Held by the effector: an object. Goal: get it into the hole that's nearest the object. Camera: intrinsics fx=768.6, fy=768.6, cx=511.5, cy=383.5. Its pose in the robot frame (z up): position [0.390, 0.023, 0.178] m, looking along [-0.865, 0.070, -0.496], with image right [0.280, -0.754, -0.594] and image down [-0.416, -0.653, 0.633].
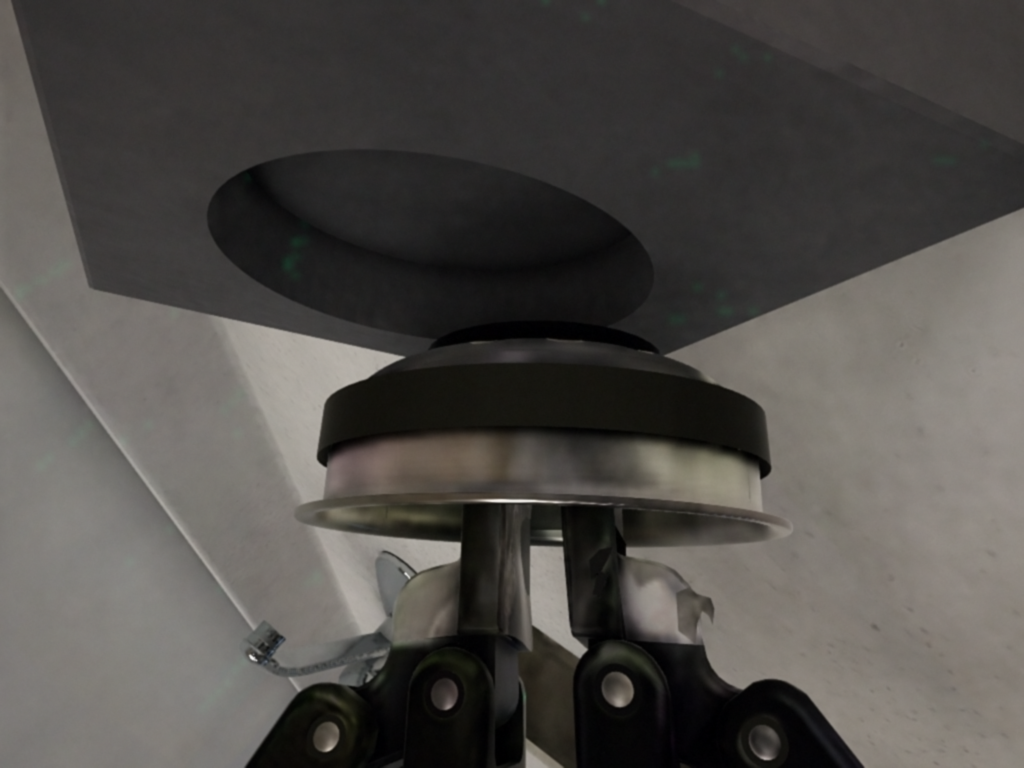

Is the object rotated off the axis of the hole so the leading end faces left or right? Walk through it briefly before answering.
Leading end at [543, 360]
30 mm back along its center line: [539, 528]
If it were straight, that would be at [528, 527]
The difference has a component of 11.6 px right
At about 5.83 px/mm, that's 11.6 / 5.83 = 2.0 mm
Its rear end leans asin(2.0 / 30) = 4° that way, so its leading end points left
Answer: Left
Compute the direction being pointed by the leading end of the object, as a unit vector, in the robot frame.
[0.18, 0.62, -0.76]
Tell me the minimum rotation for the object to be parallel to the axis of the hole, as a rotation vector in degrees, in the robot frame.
[-4, 0, -1]
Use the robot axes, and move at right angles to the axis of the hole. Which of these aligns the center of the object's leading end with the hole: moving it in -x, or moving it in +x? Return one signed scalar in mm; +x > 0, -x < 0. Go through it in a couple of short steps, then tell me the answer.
Move right ≈ -21.5 mm, along [0.20, -0.82, -0.54]
Move away from the camera ≈ -1.6 mm, along [-0.96, -0.05, -0.27]
x: -21.5 × 0.2 + -1.6 × -0.96 = -2.8 mm
Answer: -2.8
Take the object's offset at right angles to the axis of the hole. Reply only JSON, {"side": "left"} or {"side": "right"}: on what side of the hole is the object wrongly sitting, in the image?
{"side": "right"}
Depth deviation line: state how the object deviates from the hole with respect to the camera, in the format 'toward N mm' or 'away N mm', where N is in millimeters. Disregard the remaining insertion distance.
away 1.6 mm
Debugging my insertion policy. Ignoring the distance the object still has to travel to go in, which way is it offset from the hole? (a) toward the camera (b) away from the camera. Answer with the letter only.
b
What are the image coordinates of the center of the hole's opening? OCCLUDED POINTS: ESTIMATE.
[434, 271]
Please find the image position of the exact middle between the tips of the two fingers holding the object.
[543, 426]
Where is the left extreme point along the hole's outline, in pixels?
[217, 245]
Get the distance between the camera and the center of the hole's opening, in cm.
14.3 cm
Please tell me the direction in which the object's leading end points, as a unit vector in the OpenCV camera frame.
[0.03, -0.96, 0.27]
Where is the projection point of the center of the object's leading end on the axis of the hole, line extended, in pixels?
[425, 344]
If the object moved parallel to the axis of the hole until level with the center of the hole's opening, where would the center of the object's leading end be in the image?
[550, 288]
